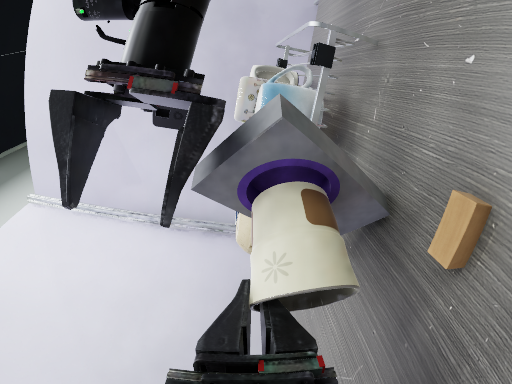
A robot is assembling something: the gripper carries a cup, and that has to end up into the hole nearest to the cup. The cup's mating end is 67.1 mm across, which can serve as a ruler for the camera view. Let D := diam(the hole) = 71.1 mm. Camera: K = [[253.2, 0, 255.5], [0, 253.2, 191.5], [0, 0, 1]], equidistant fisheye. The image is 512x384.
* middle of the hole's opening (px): (288, 193)
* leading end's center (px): (290, 203)
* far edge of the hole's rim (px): (290, 215)
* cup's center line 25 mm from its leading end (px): (294, 229)
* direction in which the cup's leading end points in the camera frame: [-0.06, -0.80, 0.60]
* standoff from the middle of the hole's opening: 5.9 mm
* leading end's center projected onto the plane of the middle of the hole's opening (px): (289, 197)
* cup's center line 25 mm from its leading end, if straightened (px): (292, 230)
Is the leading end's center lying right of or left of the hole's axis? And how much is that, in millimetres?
0.4 mm right
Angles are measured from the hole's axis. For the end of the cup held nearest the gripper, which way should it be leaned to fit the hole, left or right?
left
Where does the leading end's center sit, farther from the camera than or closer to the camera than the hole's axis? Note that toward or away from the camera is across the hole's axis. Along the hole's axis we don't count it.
farther
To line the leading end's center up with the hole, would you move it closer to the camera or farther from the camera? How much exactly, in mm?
6.3 mm closer
